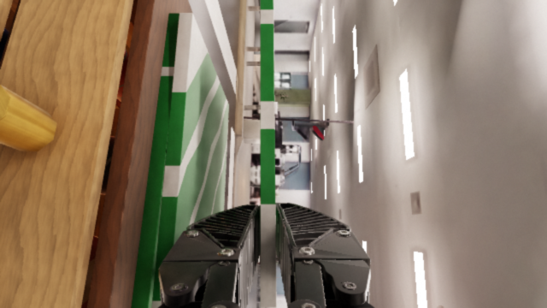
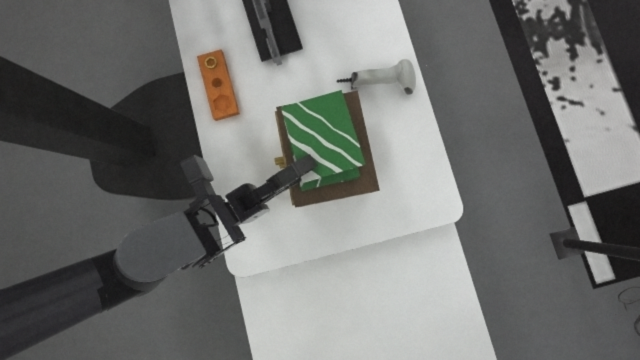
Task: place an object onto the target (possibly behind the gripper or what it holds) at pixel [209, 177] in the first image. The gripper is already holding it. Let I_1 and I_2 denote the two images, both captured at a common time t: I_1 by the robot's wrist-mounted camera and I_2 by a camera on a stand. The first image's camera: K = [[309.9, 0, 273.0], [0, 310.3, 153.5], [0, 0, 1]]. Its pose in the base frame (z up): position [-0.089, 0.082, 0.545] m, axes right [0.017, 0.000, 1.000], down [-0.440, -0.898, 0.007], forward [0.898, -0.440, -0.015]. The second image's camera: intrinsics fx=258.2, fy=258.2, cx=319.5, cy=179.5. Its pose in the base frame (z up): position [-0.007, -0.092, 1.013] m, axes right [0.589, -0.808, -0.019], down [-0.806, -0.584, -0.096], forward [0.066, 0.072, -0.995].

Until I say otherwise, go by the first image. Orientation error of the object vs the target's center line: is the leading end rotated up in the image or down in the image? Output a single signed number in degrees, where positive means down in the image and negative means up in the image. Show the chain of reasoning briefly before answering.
Leading end at (263, 160)
10 mm back along its center line: (278, 159)
If it were straight, that would be at (278, 160)
The difference has a component of 0.2 px up in the image
At about 1.51 px/mm, that's 0.2 / 1.51 = 0.1 mm
Its rear end leans asin(0.1 / 10) = 1° that way, so its leading end points down in the image
Answer: 1
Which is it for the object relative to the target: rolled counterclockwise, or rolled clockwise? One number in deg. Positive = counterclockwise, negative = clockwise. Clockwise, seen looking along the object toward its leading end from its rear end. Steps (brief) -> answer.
Across its leading end, its midline runs from (263, 56) to (263, 279)
Matched to the target, that would run from (263, 58) to (263, 280)
So it's rolled about 2° counterclockwise
Answer: 2
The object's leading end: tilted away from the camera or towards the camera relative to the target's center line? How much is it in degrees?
towards, 1°
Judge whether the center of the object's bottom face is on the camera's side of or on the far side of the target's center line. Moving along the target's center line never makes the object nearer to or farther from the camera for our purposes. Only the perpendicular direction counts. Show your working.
The first image: leading end at (263, 160), target at (209, 177)
The second image: leading end at (322, 136), target at (321, 147)
Let g be the gap along the axis, d the offset away from the first image's camera, and s the offset downward in the first image
s ≈ -11.8 mm
In the first image it looks 35.0 mm out along the axis: 0.98 g + 0.22 d + 0.01 s = 35.0
In the second image it looks 2.9 mm across the axis (right is positive): 0.93 d + 0.37 s = 2.9
Solving: g = 34.1 mm, d = 7.8 mm
Answer: far side
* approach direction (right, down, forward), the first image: [-1.00, -0.01, 0.02]
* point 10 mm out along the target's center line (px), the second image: (321, 146)
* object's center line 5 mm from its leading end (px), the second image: (322, 135)
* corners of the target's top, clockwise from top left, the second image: (283, 119), (341, 105), (360, 176), (301, 191)
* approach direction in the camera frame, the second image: [0.02, 0.10, 1.00]
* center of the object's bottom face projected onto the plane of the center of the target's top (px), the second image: (322, 140)
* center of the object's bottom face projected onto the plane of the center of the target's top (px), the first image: (212, 159)
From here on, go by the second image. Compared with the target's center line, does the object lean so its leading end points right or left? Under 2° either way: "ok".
ok
